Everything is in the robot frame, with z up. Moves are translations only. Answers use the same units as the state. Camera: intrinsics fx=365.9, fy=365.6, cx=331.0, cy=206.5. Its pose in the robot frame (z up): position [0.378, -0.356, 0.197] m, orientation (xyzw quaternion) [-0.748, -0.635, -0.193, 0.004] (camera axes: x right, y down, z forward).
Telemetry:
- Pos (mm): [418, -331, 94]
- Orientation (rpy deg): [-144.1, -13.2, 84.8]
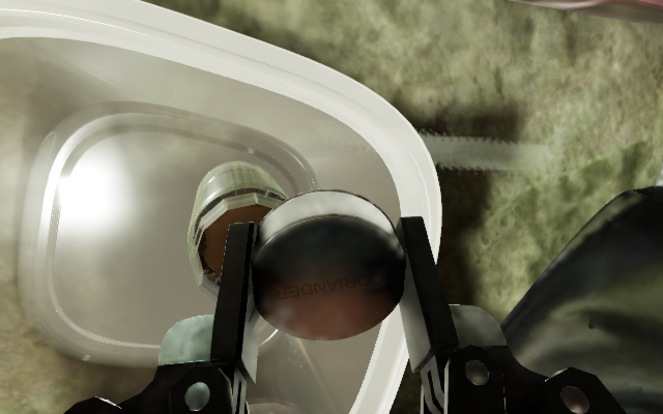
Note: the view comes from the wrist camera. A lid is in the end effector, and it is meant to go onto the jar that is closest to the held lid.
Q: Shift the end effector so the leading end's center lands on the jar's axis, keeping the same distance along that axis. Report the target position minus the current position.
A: [0, -21, 0]
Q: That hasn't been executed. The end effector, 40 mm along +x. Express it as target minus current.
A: [40, 0, 0]
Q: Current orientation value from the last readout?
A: [-144.1, -13.2, 84.8]
